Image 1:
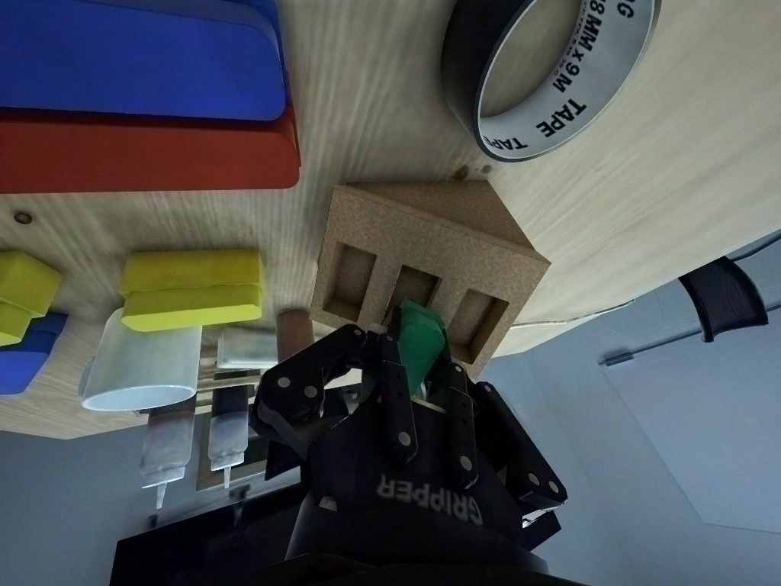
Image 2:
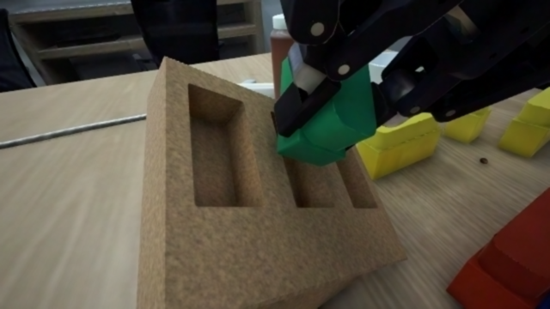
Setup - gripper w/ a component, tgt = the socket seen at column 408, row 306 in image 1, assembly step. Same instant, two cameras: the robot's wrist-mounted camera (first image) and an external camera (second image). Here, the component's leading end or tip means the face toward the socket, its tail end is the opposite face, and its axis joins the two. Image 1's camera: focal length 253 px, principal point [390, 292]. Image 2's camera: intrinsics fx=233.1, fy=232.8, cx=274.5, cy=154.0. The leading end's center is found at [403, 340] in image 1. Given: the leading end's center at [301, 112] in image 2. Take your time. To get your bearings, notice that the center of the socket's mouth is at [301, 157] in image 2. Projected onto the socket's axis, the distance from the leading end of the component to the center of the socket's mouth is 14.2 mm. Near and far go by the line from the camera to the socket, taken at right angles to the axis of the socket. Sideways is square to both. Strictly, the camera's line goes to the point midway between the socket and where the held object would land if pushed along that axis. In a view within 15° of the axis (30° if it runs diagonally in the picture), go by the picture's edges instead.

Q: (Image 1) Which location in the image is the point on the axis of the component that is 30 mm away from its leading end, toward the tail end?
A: [406, 359]
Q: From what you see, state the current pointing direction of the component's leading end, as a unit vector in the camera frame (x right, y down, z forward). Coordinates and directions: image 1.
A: [-0.02, -0.24, 0.97]
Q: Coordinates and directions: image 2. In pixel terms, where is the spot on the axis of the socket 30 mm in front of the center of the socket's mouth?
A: [339, 129]
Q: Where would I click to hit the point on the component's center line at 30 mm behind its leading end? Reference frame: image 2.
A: [338, 86]
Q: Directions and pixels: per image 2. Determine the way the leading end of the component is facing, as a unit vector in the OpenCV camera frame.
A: [-0.53, 0.30, 0.79]
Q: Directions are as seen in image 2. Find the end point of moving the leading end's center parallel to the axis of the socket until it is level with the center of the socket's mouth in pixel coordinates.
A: [286, 126]
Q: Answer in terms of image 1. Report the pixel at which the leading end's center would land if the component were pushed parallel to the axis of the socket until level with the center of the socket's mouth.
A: [405, 330]
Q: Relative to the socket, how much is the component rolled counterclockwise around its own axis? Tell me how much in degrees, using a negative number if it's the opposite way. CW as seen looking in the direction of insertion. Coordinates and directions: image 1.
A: -9
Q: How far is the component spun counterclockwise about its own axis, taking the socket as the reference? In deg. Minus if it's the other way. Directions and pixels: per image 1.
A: -9
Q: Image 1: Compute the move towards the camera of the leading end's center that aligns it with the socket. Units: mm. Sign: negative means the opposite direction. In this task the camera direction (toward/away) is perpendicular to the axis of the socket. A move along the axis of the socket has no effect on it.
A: 23.1
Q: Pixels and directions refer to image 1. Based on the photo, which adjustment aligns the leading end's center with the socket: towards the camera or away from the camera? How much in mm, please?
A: towards, 23.1 mm
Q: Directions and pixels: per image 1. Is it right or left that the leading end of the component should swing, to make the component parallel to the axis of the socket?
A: right
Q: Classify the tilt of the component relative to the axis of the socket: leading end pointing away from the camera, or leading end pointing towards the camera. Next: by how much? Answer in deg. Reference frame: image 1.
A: away, 13 degrees
